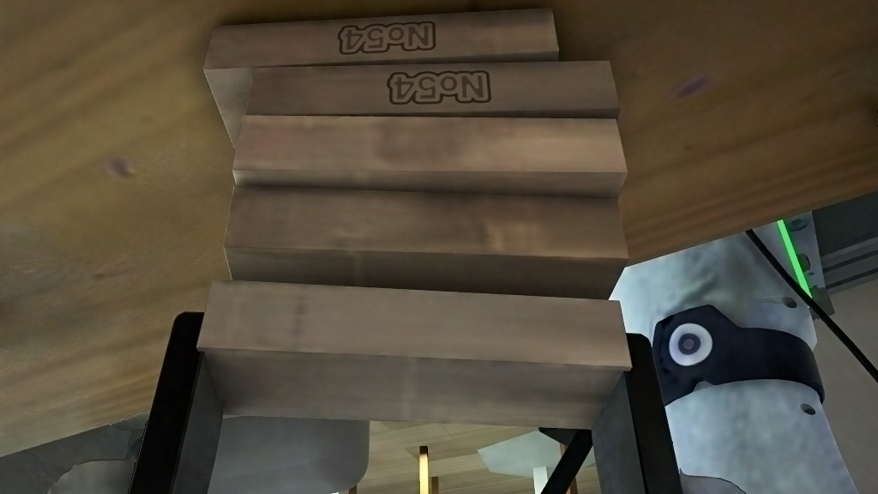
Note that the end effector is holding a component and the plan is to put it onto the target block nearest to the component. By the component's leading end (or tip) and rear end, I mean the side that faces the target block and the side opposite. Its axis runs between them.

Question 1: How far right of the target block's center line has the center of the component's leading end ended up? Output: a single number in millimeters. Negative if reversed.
-2
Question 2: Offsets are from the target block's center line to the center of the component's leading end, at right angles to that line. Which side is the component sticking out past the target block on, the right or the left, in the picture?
left
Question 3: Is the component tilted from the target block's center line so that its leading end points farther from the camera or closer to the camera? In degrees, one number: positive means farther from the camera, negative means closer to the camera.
4
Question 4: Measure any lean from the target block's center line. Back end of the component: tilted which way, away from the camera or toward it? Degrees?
Toward the camera, 4°
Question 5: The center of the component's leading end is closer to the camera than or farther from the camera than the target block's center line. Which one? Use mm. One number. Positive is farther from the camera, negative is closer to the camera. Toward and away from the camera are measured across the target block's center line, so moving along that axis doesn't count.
4
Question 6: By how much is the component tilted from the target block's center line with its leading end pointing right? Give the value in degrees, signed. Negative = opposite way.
1
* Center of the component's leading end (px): (415,326)
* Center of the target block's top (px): (426,288)
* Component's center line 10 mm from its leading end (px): (414,370)
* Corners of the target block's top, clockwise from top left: (220,245), (632,258), (598,324), (239,316)
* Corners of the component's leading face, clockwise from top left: (212,278), (620,299), (588,367), (229,350)
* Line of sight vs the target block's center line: 57°
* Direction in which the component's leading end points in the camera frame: [0.00, -0.77, 0.64]
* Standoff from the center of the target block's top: 6 mm
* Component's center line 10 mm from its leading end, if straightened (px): (415,372)
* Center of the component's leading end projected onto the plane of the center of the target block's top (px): (415,298)
